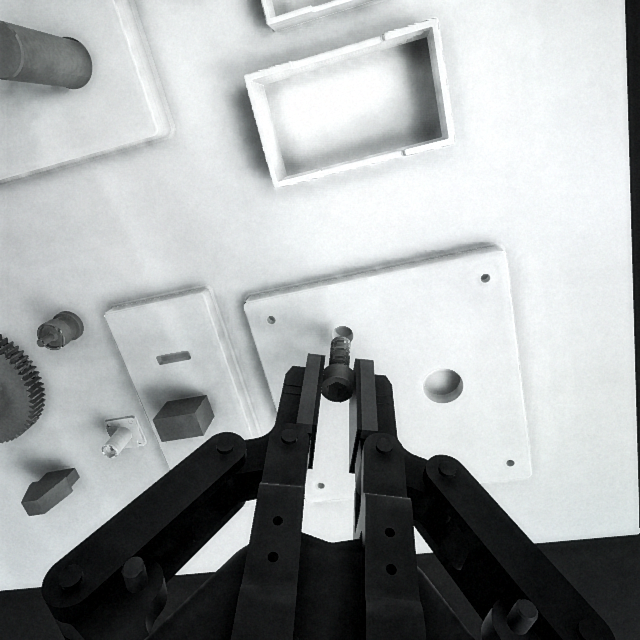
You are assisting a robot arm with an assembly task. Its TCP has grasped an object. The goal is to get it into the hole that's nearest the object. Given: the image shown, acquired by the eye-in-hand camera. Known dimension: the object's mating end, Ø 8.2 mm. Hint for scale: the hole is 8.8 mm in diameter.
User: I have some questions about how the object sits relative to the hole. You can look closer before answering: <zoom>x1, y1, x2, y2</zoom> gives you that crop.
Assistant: <zoom>300, 310, 400, 410</zoom>
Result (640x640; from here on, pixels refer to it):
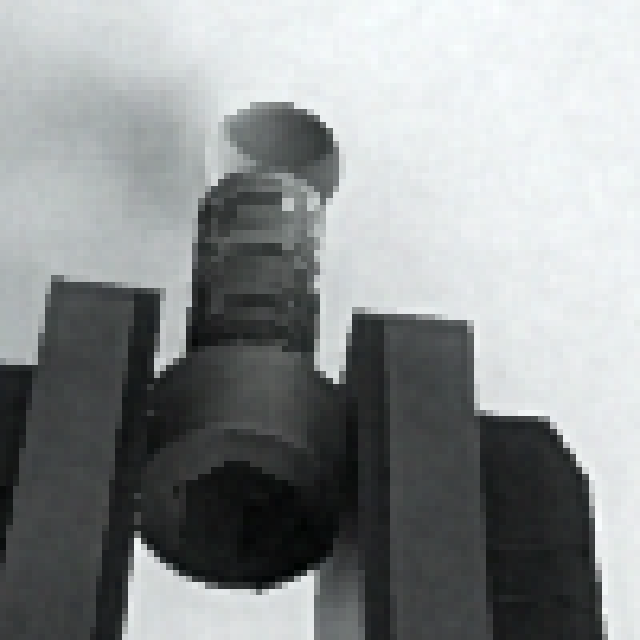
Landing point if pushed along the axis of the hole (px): [270, 166]
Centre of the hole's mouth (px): [273, 164]
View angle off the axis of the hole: 24 degrees
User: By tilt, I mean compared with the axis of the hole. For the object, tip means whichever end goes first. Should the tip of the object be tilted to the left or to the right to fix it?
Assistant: The tip should be tilted to the right.
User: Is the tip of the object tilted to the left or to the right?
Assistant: The tip is tilted to the left.
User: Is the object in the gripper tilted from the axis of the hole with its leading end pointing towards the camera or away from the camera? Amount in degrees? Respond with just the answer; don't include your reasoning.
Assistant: Towards, 12 degrees
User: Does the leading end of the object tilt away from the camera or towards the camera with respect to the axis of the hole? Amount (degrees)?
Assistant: Towards, 12 degrees
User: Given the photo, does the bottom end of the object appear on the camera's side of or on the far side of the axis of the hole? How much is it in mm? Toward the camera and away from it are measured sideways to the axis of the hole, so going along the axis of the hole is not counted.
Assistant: Far side, 0.2 mm
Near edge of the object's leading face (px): [271, 166]
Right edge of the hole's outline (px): [339, 176]
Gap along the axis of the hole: 8.3 mm
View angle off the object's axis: 37 degrees
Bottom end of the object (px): [261, 217]
